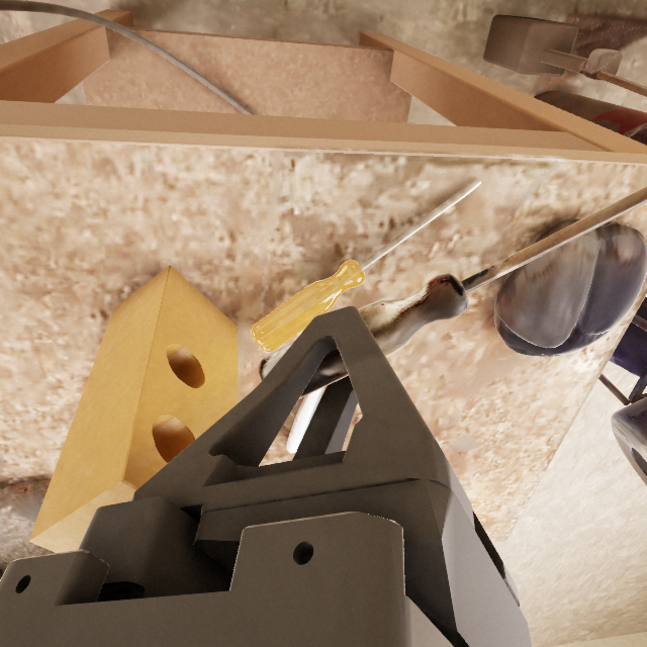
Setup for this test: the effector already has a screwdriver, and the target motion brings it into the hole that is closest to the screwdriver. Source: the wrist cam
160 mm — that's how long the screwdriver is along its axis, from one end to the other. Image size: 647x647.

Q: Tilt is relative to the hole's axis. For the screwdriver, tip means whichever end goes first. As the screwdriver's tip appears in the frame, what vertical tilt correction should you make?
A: Tip tilted down
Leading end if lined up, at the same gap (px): [259, 387]
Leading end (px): [266, 384]
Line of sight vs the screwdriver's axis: 72°
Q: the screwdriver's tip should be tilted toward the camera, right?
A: no
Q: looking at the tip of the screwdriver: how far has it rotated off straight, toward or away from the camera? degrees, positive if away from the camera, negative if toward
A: -5°
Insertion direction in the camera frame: [-0.81, 0.54, 0.24]
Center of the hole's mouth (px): [176, 442]
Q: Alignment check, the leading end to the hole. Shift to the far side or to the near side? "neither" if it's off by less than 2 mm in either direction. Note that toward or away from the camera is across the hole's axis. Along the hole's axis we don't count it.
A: Near side
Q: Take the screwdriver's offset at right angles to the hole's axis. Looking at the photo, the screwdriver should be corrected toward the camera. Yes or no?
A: Yes
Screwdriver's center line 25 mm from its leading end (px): [333, 350]
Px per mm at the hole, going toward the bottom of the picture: 3.0
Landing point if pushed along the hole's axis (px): [186, 437]
